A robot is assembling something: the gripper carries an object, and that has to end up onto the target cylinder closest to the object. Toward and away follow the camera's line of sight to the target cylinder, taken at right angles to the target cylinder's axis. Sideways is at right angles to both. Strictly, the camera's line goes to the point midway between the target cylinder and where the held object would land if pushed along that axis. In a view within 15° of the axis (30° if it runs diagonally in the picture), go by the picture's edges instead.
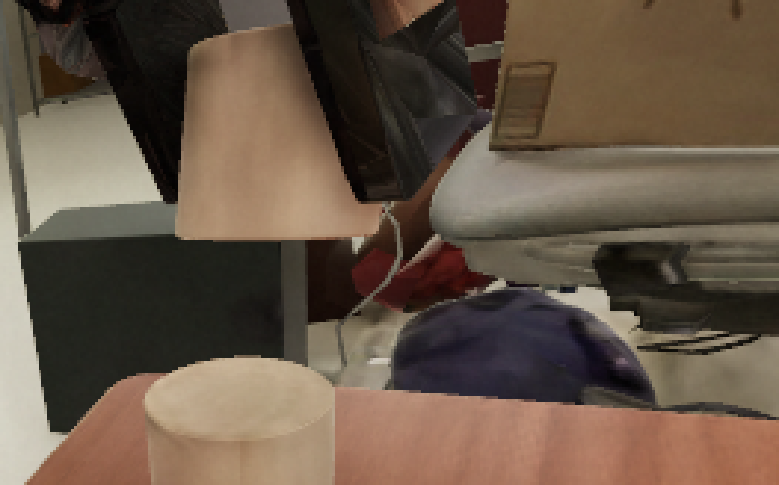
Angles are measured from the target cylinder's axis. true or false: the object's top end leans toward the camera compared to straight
false
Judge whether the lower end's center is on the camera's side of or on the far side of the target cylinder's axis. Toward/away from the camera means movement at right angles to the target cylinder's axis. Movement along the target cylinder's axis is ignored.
far side
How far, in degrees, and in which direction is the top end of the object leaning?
6.7° to the right
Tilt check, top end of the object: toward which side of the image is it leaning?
Right
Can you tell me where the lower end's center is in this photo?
[271, 234]
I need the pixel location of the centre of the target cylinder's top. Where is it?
[234, 393]
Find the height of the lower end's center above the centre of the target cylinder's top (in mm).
23
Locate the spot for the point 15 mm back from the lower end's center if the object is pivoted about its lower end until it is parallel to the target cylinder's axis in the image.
[267, 141]
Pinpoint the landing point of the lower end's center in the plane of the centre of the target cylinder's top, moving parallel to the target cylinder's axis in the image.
[275, 363]
